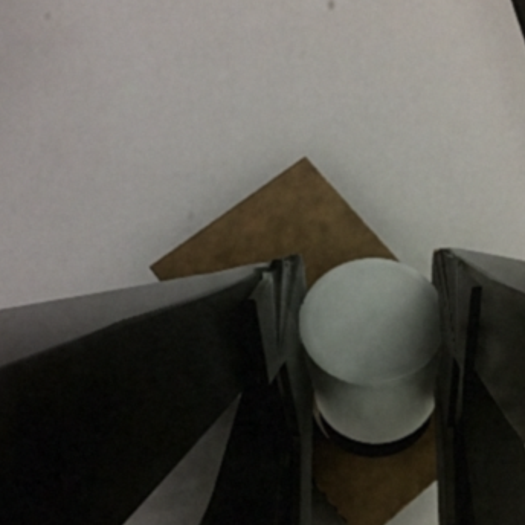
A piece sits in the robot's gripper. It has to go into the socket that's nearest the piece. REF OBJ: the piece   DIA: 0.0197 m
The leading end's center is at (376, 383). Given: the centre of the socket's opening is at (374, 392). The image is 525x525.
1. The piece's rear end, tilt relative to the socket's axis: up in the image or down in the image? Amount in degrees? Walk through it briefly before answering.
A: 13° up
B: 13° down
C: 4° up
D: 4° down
Leading end at (376, 383)
20 mm back along its center line: (372, 321)
If it were straight, that would be at (374, 354)
The difference has a component of 34.2 px up in the image
At about 7.62 px/mm, that's 34.2 / 7.62 = 4.5 mm
Its rear end leans asin(4.5 / 20) = 13° that way, so its leading end points down in the image
Final answer: A
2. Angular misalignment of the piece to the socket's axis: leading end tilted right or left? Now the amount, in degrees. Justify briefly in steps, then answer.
Leading end at (376, 383)
20 mm back along its center line: (372, 321)
If it were straight, that would be at (374, 354)
The difference has a component of 1.8 px left
At about 7.89 px/mm, that's 1.8 / 7.89 = 0.2 mm
Its rear end leans asin(0.2 / 20) = 1° that way, so its leading end points right
Final answer: right, 1°
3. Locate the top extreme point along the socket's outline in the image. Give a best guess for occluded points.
(374, 331)
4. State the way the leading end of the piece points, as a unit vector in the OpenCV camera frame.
[0.01, 0.47, 0.88]
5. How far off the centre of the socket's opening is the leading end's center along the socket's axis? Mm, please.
Can't tell exactly from nearly end-on: about 4 to 15 mm. A look from the side would help.
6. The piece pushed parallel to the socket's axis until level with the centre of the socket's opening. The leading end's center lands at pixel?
(376, 391)
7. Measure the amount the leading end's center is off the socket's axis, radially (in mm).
0.5 mm
